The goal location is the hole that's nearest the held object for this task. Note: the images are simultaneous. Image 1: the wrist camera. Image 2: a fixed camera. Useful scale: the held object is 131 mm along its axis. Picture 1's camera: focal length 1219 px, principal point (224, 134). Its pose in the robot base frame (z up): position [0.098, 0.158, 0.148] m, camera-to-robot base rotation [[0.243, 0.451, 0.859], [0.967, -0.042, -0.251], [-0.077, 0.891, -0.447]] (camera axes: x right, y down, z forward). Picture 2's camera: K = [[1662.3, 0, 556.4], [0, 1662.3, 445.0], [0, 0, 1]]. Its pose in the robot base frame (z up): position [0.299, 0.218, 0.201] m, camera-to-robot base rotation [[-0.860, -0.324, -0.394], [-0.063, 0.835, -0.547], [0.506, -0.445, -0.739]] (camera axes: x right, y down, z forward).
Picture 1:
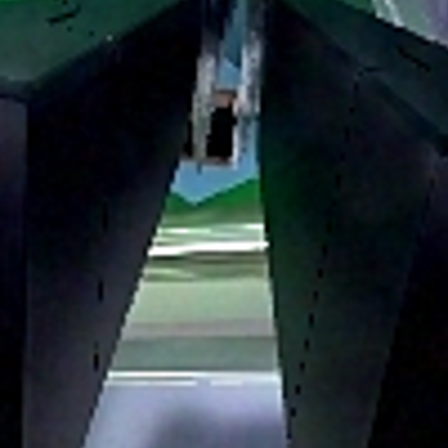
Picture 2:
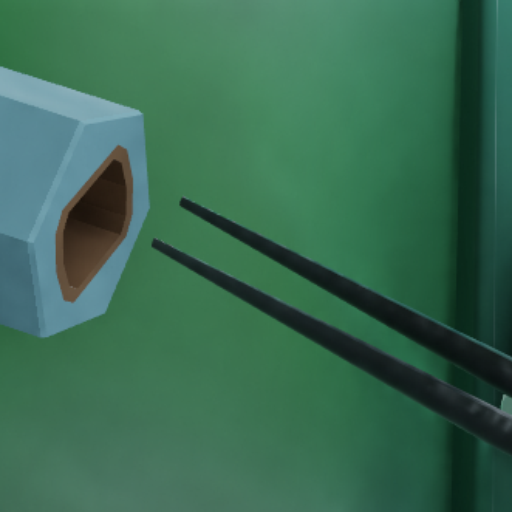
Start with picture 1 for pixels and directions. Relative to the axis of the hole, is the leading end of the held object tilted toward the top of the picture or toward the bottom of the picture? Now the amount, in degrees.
down, 15°
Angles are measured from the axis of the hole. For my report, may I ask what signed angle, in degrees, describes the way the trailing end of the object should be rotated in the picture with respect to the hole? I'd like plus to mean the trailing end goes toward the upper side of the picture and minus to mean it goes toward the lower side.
-15°
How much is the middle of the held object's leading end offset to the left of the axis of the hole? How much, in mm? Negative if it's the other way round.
-2
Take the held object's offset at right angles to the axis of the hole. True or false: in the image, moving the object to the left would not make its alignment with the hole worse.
True
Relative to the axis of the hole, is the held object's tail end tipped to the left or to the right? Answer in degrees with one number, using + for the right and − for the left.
2
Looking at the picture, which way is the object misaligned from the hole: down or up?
Down
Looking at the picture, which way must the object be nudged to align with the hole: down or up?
Up
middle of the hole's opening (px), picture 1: (201, 124)
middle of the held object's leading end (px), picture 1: (216, 168)
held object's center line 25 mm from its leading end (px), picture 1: (222, 124)
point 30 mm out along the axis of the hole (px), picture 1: (200, 118)
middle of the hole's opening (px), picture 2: (95, 224)
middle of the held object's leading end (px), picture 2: (167, 221)
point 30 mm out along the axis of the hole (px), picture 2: (349, 307)
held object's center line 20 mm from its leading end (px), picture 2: (337, 313)
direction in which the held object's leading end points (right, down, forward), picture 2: [-0.88, -0.47, -0.08]
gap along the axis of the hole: 11 mm
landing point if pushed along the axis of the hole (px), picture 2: (74, 191)
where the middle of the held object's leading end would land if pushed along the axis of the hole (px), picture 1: (215, 168)
